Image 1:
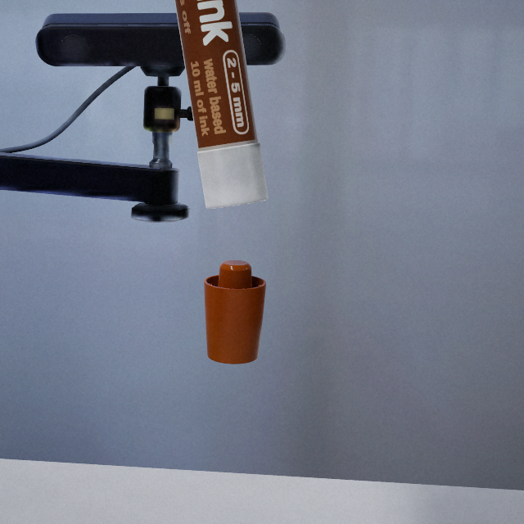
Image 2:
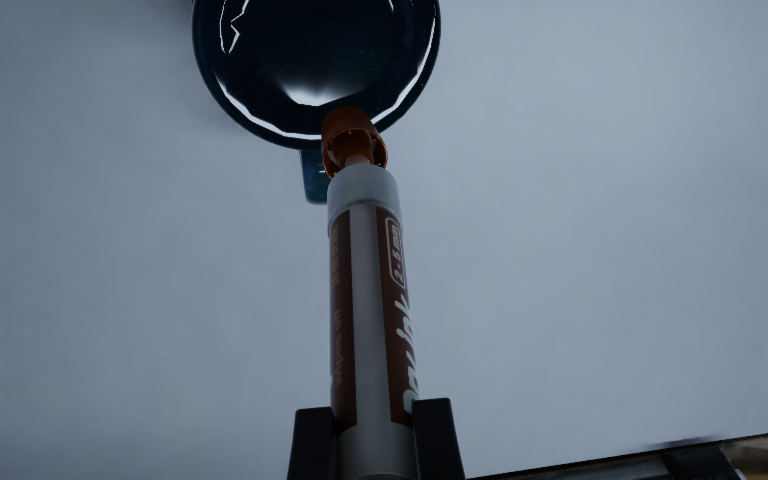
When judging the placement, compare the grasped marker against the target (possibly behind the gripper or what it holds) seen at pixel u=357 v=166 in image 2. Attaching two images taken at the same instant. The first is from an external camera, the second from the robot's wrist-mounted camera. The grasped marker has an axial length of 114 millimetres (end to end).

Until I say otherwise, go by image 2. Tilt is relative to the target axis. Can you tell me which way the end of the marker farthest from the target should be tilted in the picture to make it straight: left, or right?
Right

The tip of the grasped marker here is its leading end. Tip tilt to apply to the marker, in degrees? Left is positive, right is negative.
+7°

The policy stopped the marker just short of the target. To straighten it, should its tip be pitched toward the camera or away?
Its tip should be pitched away from the camera.

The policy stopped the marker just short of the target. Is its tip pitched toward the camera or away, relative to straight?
Its tip is pitched toward the camera.

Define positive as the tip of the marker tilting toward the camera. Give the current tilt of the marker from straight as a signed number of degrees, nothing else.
10
